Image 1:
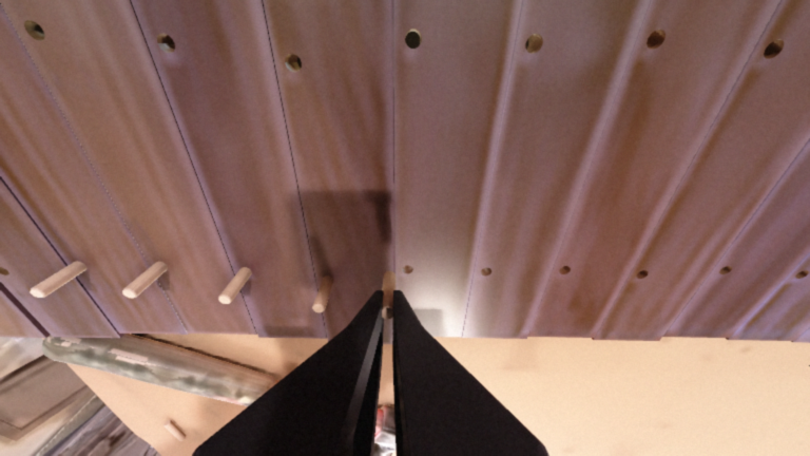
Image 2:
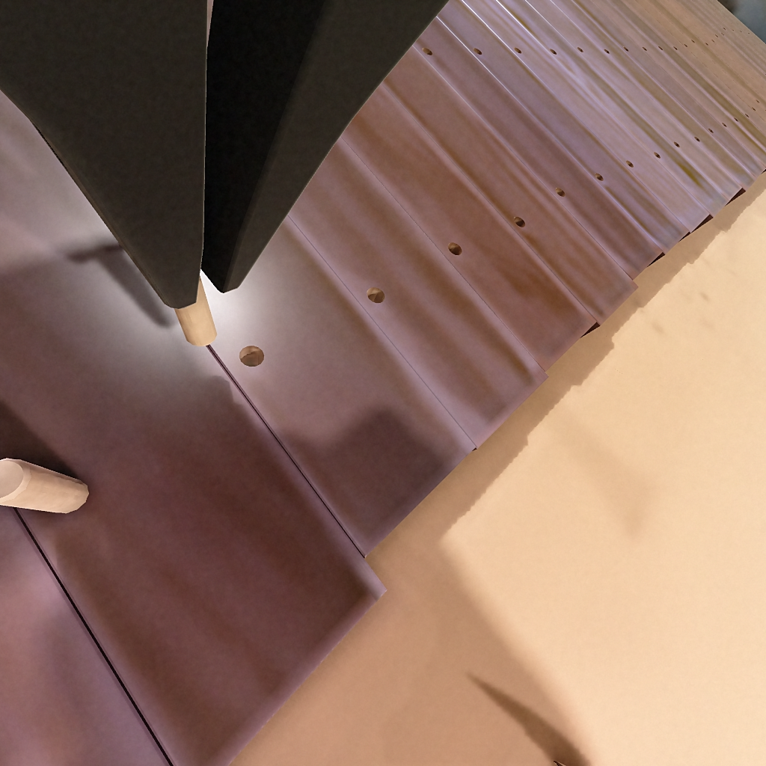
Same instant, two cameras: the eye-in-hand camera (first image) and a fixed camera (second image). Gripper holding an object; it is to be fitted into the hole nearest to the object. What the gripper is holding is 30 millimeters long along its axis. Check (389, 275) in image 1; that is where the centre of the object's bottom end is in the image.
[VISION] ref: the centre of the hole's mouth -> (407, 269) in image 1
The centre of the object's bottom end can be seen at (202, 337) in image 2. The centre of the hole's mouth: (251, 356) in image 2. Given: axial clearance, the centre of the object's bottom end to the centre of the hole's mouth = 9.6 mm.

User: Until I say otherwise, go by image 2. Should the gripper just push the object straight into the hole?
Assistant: Not yet. Tilt the object's back end 5 deg to the right and 14 deg nearer to the camera, pivoting on its leading end. Move the object 9 mm to the right. Then guide it straight in.

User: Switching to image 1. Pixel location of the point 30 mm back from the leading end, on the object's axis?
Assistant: (387, 313)

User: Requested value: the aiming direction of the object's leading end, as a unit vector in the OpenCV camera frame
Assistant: [-0.02, -0.28, 0.96]

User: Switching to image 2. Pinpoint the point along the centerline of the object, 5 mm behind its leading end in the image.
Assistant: (195, 319)

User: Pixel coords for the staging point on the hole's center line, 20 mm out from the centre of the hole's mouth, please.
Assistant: (252, 306)

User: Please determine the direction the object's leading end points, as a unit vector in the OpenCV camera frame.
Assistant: [-0.17, 0.58, 0.80]

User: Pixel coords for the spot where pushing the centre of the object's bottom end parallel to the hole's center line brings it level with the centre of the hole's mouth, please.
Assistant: (207, 359)

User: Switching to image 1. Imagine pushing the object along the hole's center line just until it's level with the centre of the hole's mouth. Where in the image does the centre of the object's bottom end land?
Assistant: (390, 262)
